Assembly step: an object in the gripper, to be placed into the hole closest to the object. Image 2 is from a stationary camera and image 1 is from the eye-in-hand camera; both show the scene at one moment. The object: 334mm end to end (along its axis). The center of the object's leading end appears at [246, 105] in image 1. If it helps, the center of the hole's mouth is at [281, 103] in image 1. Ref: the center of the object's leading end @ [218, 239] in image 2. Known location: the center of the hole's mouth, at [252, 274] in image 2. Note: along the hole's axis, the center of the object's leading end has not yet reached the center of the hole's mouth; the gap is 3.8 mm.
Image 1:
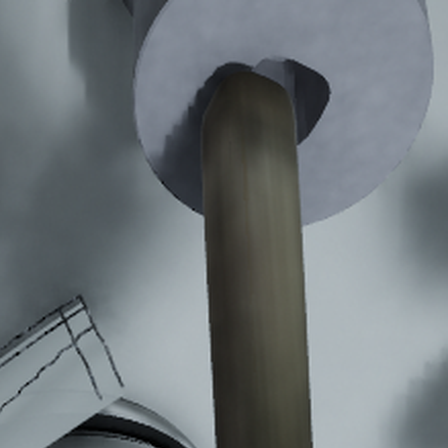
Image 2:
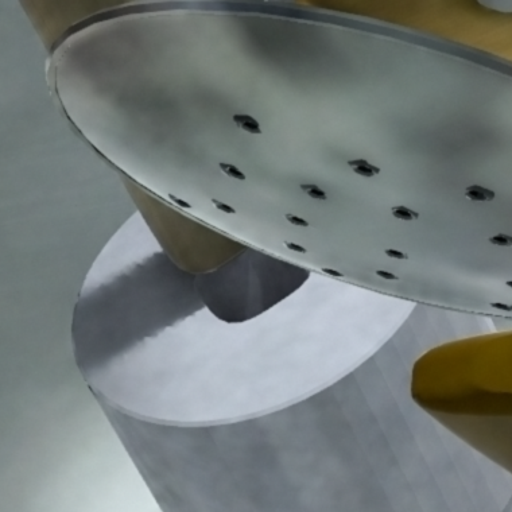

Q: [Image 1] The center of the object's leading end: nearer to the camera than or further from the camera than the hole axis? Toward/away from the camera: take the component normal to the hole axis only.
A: nearer
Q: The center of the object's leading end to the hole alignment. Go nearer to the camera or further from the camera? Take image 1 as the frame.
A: further
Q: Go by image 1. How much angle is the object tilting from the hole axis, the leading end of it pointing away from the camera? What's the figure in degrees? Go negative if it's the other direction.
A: -1
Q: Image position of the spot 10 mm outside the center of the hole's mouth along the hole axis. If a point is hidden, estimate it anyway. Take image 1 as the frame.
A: [283, 134]
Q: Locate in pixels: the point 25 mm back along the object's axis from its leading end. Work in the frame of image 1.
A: [250, 186]
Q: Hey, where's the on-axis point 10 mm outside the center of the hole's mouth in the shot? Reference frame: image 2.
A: [231, 234]
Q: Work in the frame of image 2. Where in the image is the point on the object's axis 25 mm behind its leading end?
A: [162, 140]
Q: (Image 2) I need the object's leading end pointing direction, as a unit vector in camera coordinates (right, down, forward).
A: [0.36, 0.66, 0.66]
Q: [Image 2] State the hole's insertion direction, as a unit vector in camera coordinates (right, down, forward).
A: [0.35, 0.67, 0.65]
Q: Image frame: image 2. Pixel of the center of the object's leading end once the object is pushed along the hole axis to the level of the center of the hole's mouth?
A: [226, 254]
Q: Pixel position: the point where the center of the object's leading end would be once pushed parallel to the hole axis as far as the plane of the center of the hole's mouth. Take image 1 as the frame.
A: [246, 94]
